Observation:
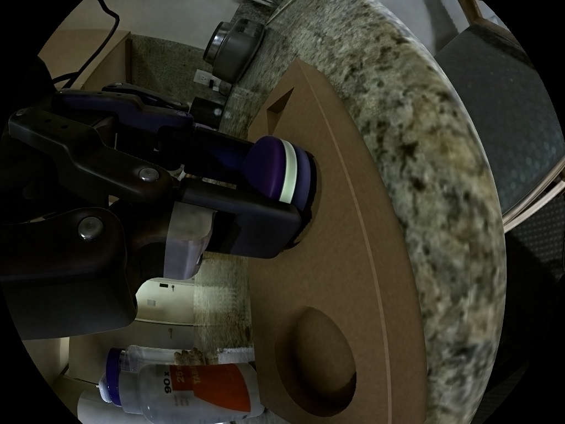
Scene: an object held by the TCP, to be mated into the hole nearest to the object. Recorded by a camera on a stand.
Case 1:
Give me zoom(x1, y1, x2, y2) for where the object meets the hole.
zoom(160, 110, 350, 300)
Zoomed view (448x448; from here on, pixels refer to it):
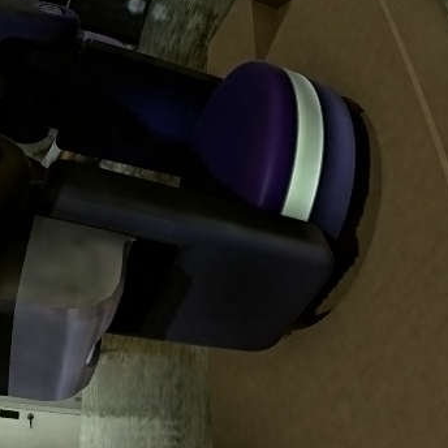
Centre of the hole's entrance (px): (300, 209)
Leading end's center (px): (286, 190)
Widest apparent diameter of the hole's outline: 240 px
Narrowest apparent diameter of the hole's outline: 126 px
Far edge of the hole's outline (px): (252, 195)
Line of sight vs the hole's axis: 60 degrees
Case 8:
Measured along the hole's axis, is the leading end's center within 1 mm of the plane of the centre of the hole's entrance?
Yes
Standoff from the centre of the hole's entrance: 0.6 mm
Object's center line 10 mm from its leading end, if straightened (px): (235, 177)
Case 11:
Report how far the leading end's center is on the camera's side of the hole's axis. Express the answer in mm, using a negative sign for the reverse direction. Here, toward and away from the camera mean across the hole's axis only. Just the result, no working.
-5.4
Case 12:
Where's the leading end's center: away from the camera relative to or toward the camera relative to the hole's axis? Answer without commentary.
Away
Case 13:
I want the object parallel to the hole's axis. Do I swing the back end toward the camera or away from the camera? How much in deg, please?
0 degrees
